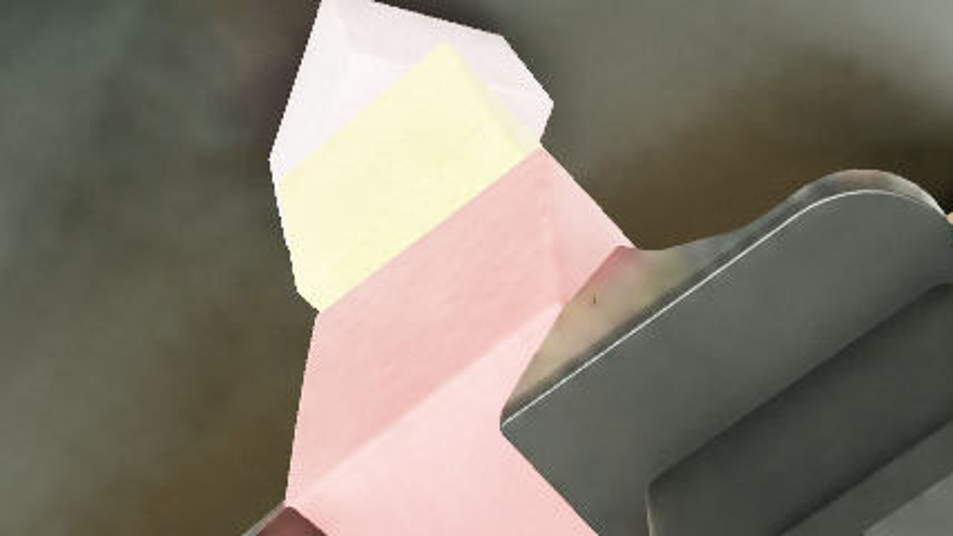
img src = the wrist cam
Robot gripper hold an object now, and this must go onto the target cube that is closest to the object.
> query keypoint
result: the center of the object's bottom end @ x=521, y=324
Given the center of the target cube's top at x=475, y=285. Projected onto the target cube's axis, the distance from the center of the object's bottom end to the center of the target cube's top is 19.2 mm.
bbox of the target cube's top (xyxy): [292, 120, 641, 437]
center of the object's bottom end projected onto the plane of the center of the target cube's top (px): x=486, y=251
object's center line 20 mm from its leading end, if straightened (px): x=567, y=417

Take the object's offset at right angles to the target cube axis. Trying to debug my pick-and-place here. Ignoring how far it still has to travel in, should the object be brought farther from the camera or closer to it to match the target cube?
Farther

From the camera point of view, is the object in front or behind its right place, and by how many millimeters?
In front, 4 mm

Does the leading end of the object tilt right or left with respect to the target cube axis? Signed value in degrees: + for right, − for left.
+11

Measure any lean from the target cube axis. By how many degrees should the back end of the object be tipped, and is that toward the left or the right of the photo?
11°, toward the right.

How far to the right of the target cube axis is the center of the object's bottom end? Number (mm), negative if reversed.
+3

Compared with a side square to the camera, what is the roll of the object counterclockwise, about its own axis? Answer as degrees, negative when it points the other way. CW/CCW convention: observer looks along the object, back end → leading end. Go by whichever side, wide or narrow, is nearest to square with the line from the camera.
+35
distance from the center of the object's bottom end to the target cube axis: 5 mm
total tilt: 12°
